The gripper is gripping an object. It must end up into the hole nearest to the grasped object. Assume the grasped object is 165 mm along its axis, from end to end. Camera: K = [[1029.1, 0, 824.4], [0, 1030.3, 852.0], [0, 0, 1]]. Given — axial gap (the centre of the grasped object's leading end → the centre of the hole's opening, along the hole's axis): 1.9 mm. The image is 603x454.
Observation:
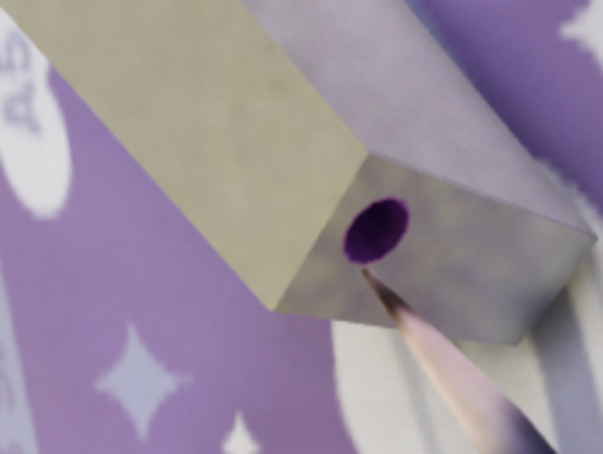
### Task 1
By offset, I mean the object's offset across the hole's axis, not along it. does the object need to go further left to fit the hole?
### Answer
no
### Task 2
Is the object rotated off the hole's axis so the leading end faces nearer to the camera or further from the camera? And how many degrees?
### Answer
nearer, 3 degrees
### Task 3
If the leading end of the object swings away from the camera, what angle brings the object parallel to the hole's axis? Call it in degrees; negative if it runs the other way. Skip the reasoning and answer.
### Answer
3
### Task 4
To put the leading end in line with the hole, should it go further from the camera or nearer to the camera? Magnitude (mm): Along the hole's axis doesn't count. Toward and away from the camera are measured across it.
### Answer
0 mm
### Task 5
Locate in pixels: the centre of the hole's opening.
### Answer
(376, 231)
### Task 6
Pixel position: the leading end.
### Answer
(365, 270)
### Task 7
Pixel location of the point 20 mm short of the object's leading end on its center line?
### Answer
(487, 416)
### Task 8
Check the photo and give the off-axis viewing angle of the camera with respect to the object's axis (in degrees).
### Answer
64 degrees
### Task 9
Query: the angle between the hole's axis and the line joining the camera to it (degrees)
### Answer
60 degrees
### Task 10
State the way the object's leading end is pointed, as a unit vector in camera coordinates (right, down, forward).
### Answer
[-0.64, -0.75, -0.16]
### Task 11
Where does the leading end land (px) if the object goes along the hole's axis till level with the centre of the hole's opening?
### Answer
(353, 256)
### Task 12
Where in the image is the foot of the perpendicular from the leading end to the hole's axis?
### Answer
(389, 245)
